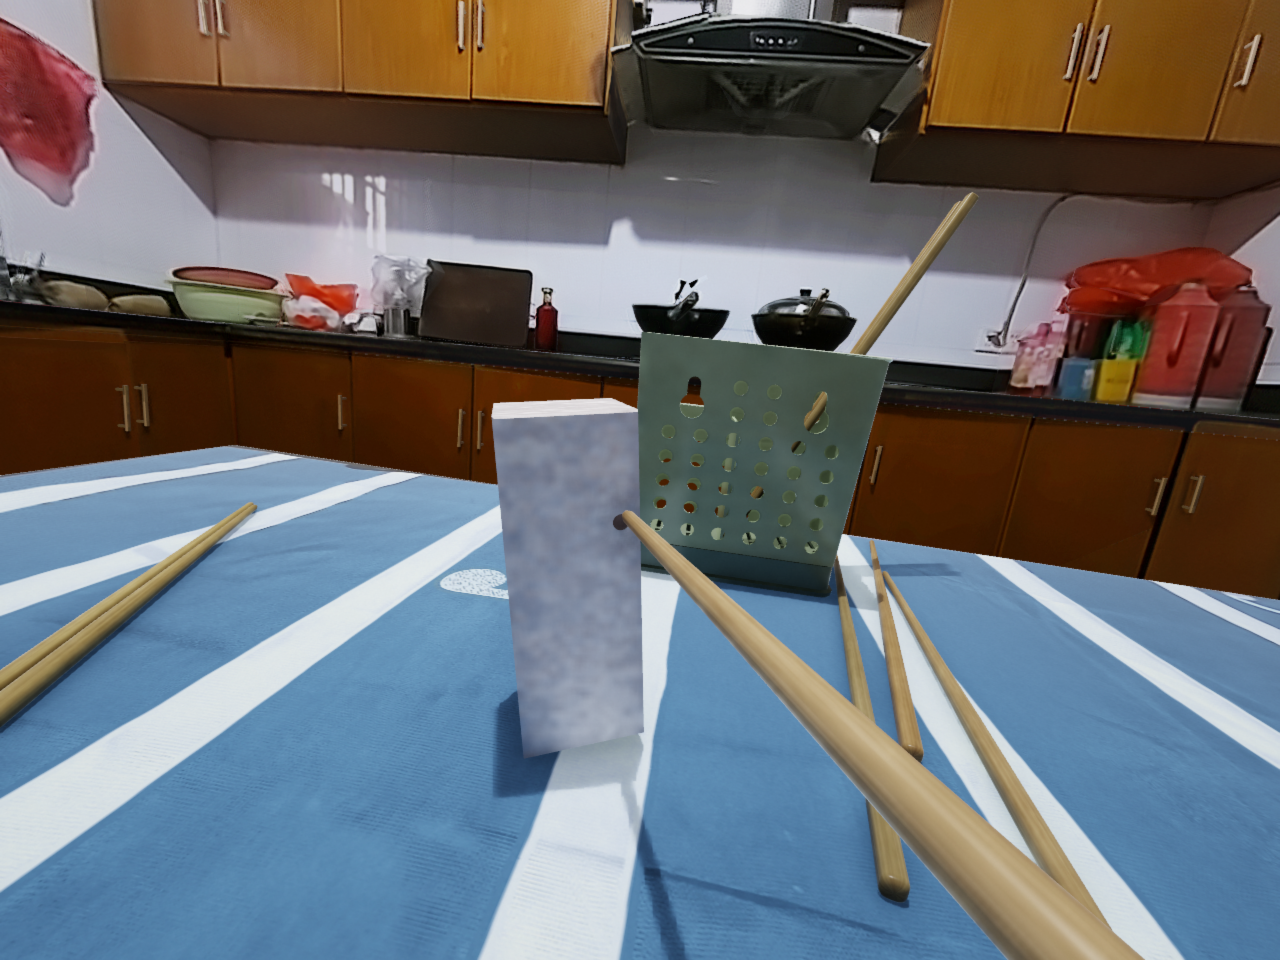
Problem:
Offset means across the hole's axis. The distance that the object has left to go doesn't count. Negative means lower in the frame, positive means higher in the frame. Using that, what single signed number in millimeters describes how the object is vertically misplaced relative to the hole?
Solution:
+3.1 mm
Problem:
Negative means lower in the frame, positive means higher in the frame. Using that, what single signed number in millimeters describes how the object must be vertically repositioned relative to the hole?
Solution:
-3.1 mm
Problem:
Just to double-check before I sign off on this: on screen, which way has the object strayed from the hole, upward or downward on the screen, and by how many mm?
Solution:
Upward, 3.1 mm
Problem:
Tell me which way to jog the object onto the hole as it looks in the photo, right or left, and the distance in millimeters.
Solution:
Left, 1.0 millimeters
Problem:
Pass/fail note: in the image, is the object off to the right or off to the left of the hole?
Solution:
Off to the right
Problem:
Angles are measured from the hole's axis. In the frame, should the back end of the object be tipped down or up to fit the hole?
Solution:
down
